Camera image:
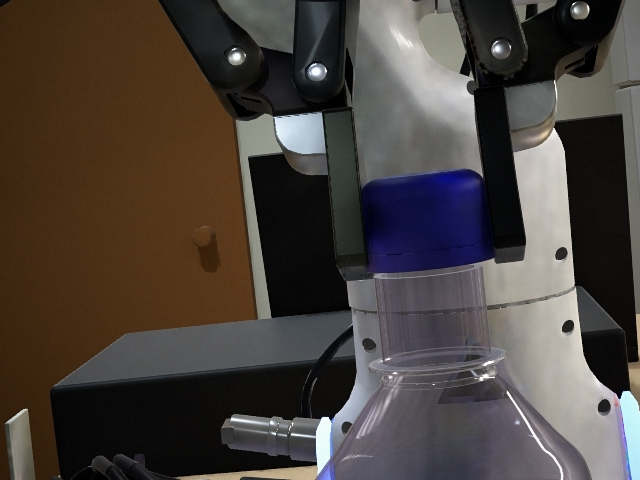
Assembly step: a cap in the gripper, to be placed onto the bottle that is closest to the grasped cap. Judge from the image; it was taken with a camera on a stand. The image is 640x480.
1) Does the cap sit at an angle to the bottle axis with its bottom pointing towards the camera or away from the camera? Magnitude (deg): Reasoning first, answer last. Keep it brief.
If it were straight, the cap would be seen about 85° from end-on
It's seen about 85° from end-on
Its rear end leans 85 - 85 = 0°
Final answer: 0°

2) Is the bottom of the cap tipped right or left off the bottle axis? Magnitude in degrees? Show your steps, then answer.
Bottom at (430, 263)
20 mm back along its center line: (420, 177)
If it were straight, that would be at (421, 176)
The difference has a component of 0.8 px left
At about 4.39 px/mm, that's 0.8 / 4.39 = 0.2 mm
Its rear end leans asin(0.2 / 20) = 1° that way, so its bottom points right
Final answer: 1° right

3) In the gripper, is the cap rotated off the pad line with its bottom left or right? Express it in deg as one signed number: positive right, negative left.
0

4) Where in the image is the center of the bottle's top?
(427, 270)

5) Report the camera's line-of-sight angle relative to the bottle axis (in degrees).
85

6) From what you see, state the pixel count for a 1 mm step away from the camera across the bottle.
0.4

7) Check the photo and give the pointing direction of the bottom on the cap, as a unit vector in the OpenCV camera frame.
[0.12, 0.99, 0.07]

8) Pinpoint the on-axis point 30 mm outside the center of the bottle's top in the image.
(414, 141)

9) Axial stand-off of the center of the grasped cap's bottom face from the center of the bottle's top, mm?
1.8 mm

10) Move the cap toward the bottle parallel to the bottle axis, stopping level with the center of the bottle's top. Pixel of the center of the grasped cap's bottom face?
(431, 271)
